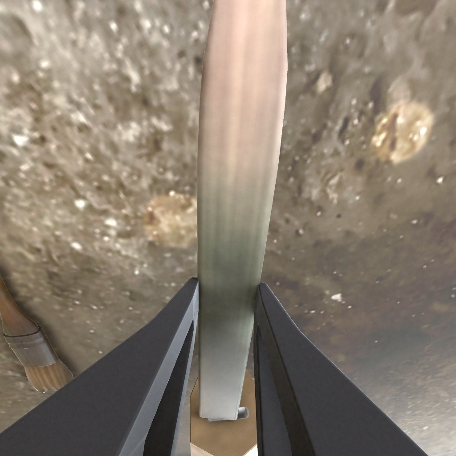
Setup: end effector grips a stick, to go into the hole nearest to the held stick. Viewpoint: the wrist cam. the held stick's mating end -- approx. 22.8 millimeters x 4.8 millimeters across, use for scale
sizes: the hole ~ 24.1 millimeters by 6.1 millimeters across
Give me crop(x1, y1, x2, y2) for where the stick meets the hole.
crop(140, 320, 270, 450)
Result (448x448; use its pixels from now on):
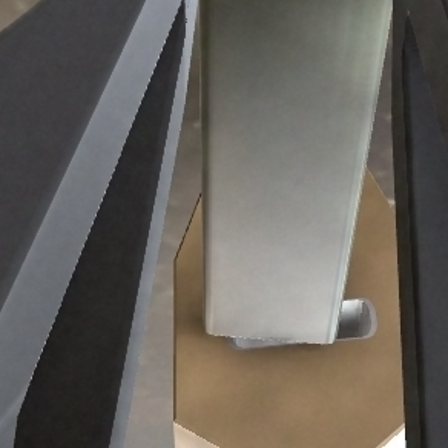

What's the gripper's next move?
Tilt the stick's back end 4 deg away from the camera, pivoting on its leading end. Turn it 9 deg counterclockwise, as seen from its back end. Move the stick 0.005 m right and 0.002 m away from the camera. Then push it straight in.
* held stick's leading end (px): (270,328)
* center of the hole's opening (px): (301,323)
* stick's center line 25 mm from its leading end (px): (275,261)
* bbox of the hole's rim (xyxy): [231, 298, 373, 348]
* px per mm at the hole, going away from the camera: 6.2
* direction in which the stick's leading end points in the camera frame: [-0.05, 0.80, 0.60]
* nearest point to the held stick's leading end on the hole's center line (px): (302,319)
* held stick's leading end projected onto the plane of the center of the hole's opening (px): (270,332)
